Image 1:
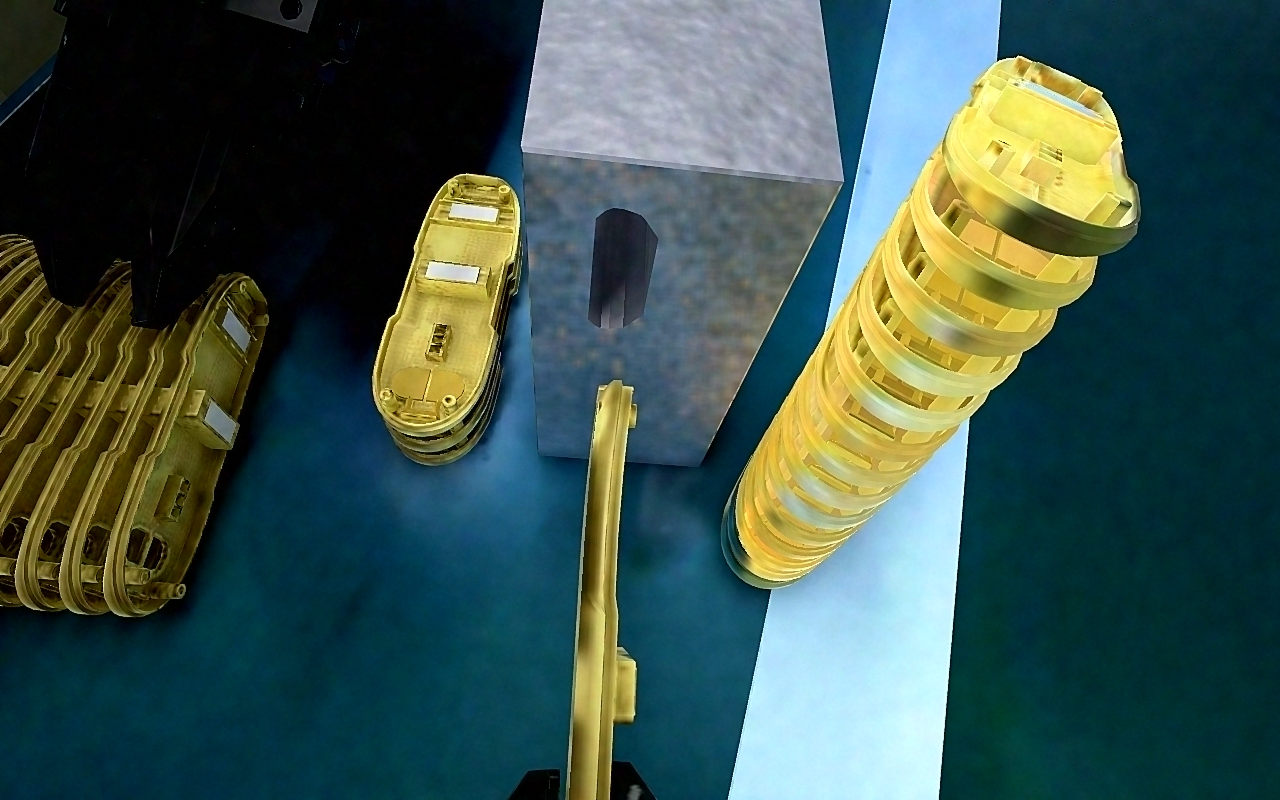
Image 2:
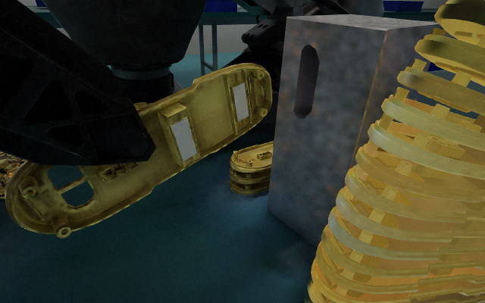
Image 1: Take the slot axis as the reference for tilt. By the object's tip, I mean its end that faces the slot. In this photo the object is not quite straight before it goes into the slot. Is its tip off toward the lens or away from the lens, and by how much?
Toward the lens, 12°

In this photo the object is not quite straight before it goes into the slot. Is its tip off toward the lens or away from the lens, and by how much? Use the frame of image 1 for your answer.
Toward the lens, 12°

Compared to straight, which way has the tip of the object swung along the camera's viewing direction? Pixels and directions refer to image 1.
Toward the camera

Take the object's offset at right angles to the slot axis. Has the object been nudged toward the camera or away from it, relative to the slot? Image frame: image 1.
Toward it
